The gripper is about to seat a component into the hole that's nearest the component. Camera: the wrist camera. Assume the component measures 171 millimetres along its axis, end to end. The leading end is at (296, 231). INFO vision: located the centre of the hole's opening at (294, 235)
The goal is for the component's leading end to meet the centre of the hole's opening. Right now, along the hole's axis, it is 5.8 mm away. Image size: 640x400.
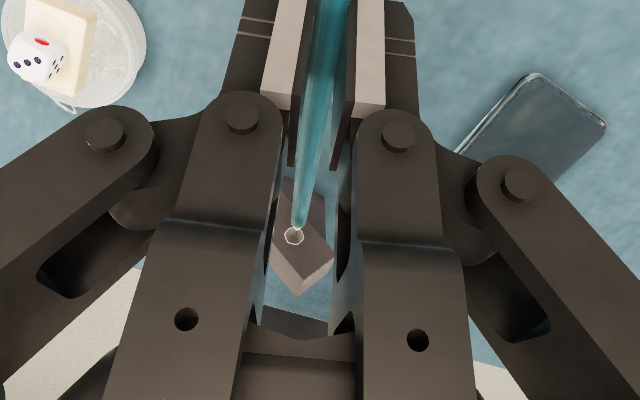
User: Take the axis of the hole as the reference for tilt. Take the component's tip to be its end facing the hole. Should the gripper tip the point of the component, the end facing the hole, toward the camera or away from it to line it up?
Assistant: Toward the camera
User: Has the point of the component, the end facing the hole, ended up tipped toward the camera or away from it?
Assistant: Away from it
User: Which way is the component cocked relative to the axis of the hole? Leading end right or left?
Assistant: right
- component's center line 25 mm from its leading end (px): (299, 214)
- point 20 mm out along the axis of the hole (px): (299, 218)
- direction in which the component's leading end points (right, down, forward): [-0.10, 0.37, 0.92]
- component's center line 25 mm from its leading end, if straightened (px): (303, 207)
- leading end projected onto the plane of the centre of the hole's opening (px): (295, 235)
